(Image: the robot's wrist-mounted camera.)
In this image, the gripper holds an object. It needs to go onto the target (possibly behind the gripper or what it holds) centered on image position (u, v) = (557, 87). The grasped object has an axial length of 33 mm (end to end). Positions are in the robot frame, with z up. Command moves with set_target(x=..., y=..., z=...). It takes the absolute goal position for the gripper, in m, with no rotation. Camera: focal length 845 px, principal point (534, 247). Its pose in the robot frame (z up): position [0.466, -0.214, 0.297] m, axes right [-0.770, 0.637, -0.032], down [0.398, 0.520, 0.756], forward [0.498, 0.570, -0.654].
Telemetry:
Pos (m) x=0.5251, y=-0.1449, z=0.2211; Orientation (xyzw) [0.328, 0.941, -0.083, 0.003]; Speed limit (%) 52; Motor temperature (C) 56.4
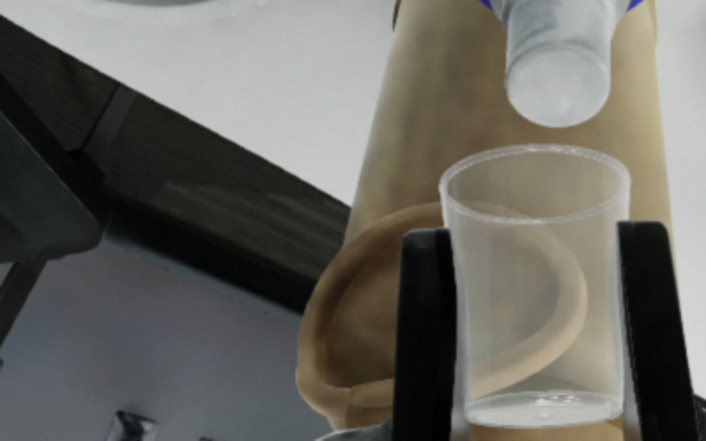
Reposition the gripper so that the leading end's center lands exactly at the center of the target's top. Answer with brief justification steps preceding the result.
Now at x=0.5251, y=-0.1449, z=0.2211
Move by x=-0.0017, y=0.0026, z=-0.0237
x: 0.5251 - 0.0017 = 0.5234
y: -0.1449 + 0.0026 = -0.1423
z: 0.2211 - 0.0237 = 0.1974
Answer: set_target(x=0.5234, y=-0.1423, z=0.1974)

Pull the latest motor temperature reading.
56.4 C
